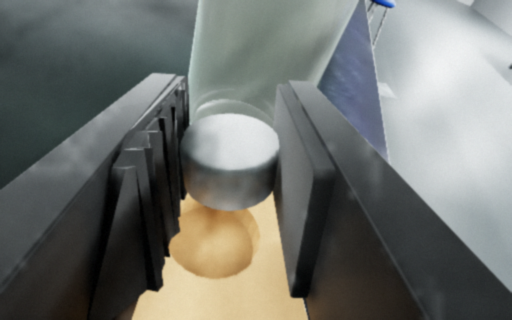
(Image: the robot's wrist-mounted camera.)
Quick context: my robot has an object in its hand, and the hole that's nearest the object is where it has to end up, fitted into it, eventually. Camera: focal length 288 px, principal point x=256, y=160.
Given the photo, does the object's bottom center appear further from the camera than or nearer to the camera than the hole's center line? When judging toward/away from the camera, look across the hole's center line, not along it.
Further
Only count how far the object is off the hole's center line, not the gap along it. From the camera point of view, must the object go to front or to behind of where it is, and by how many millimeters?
To front, 4.2 mm
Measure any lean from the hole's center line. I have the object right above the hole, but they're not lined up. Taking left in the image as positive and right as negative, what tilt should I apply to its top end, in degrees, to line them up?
-13°
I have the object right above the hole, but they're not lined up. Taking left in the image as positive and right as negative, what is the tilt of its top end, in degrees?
13°
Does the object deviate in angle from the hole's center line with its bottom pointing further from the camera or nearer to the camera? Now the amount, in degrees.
Nearer, 4°
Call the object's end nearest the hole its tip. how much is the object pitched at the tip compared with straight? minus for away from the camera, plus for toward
+4°
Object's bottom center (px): x=229, y=179
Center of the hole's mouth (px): x=214, y=231
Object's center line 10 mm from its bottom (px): x=230, y=149
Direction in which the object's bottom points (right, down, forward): [-0.07, 0.78, 0.62]
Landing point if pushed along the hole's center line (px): x=216, y=219
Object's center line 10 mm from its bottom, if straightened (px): x=238, y=153
